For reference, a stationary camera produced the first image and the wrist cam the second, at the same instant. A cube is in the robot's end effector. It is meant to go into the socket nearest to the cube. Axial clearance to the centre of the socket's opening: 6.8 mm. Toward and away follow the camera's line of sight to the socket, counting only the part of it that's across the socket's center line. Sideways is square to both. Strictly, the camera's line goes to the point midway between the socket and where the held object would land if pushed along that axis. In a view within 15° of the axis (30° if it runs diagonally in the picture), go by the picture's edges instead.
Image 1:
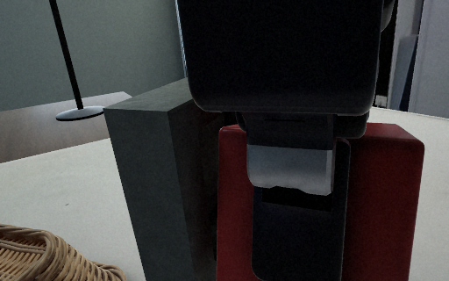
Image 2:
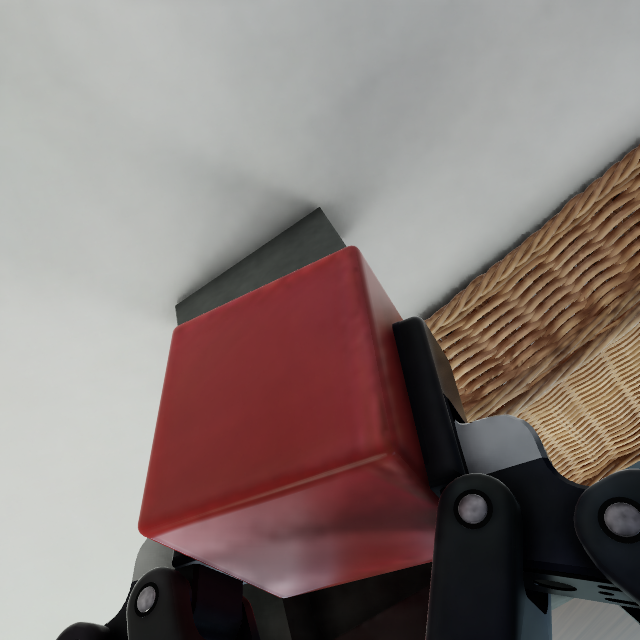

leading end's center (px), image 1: [245, 188]
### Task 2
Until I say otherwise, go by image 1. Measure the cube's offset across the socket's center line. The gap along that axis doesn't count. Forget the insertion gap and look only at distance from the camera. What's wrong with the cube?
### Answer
Too close to the camera.
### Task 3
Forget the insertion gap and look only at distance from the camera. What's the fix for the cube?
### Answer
Move it away from the camera.
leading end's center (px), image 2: [362, 473]
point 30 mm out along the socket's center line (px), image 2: [292, 461]
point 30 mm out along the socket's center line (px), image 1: [314, 179]
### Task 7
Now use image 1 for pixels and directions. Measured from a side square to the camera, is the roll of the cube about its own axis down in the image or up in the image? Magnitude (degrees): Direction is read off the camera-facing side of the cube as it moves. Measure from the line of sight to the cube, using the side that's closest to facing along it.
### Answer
down, 19°
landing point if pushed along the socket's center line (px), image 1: [228, 185]
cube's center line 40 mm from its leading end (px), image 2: [280, 395]
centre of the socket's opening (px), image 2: [351, 508]
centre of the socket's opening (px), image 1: [236, 169]
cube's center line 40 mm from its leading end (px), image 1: [365, 207]
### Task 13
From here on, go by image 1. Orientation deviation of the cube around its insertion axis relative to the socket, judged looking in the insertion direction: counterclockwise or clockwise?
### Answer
clockwise
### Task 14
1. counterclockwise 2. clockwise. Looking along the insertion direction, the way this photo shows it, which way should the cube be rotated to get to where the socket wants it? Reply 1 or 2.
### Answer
1
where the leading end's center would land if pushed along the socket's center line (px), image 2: [373, 483]
